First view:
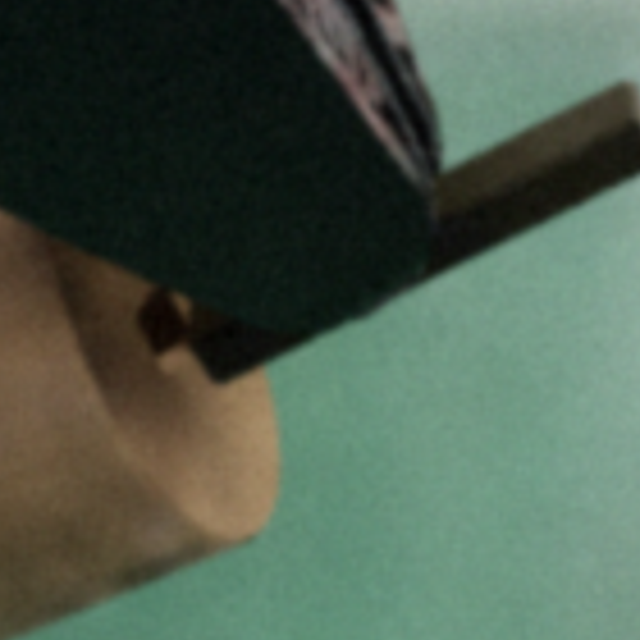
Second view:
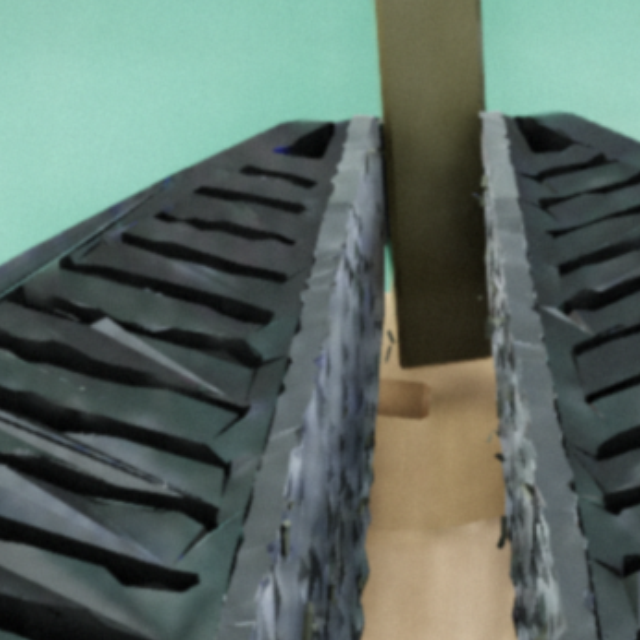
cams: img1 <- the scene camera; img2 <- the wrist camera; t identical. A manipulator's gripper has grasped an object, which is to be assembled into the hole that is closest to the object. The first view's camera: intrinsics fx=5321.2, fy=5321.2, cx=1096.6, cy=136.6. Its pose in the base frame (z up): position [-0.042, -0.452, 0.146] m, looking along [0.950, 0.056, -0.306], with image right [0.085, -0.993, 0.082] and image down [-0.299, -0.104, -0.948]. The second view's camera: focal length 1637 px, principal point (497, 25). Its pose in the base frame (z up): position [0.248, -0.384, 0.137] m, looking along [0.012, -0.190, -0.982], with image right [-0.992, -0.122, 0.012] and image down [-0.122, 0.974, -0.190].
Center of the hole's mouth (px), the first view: (165, 328)
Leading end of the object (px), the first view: (200, 345)
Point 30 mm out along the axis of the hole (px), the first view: (608, 139)
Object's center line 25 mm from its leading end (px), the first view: (574, 156)
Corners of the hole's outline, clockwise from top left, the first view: (161, 277), (194, 338), (168, 379), (134, 318)
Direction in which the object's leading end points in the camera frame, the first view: [-0.89, 0.45, 0.07]
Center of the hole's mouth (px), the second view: (375, 395)
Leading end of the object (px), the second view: (444, 353)
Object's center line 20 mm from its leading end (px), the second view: (428, 52)
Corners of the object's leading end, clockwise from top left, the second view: (393, 345), (487, 332), (497, 361), (400, 374)
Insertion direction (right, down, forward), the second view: [-0.11, 0.94, 0.32]
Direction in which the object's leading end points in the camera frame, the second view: [0.04, 0.94, 0.35]
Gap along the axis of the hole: 3.1 mm
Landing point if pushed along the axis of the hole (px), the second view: (439, 395)
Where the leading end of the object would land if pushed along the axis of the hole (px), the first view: (155, 364)
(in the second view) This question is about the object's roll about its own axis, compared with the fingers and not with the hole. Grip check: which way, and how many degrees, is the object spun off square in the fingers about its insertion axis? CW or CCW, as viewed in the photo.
CCW 10°
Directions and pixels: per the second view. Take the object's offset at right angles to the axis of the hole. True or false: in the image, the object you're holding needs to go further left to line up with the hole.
True
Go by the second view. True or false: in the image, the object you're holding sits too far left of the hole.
False
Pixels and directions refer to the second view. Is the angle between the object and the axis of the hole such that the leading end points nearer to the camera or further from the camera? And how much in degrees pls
Further, 2°
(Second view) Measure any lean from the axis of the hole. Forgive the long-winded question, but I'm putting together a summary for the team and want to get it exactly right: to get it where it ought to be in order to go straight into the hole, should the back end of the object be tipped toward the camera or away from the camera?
Away
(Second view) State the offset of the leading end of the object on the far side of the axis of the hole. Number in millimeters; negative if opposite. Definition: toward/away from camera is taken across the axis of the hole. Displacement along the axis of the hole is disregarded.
+0.8
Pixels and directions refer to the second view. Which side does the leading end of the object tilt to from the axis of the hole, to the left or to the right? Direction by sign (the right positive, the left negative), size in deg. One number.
+9
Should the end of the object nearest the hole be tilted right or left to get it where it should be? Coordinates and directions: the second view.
left
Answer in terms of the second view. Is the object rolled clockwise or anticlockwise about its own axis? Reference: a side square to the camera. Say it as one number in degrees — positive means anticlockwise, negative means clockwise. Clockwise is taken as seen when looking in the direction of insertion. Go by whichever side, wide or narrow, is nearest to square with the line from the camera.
+8
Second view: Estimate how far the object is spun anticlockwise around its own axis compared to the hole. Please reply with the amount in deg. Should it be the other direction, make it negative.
+12
